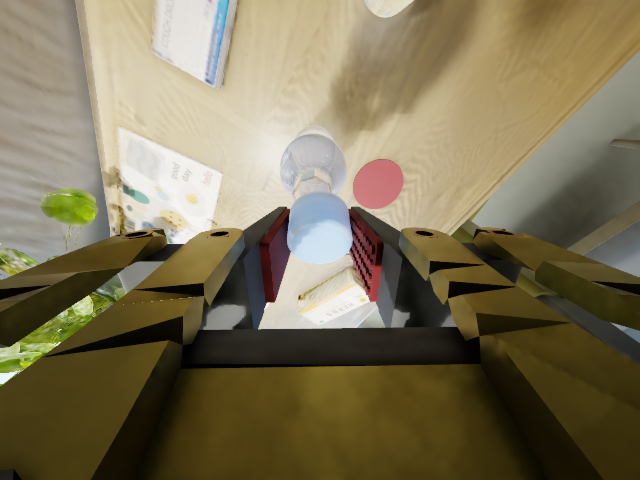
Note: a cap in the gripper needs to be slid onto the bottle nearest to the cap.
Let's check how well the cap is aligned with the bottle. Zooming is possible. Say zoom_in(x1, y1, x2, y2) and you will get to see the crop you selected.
zoom_in(250, 150, 360, 260)
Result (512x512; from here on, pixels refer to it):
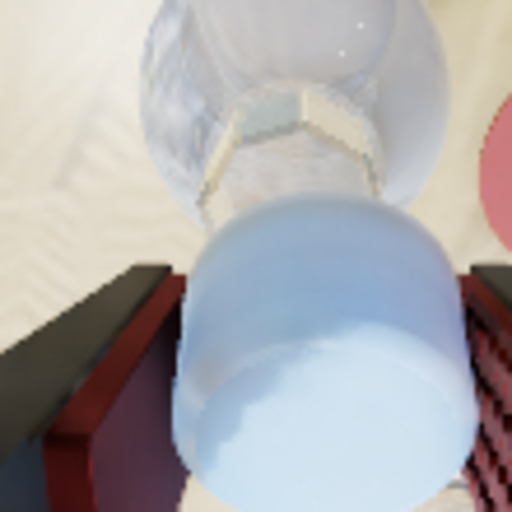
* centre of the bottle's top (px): (292, 217)
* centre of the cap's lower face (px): (322, 303)
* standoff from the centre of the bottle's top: 23 mm
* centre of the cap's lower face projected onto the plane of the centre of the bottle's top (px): (319, 230)
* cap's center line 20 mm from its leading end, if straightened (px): (326, 392)
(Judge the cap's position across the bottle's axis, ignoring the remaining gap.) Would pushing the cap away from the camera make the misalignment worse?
Yes
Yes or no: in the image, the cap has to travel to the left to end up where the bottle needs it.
Yes
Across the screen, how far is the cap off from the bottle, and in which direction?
4 mm to the right
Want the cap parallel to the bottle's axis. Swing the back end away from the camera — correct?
no
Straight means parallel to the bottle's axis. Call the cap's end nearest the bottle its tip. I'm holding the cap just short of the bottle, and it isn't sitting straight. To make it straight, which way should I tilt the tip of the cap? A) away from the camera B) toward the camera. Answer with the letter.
A
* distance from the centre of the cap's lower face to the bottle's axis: 4 mm
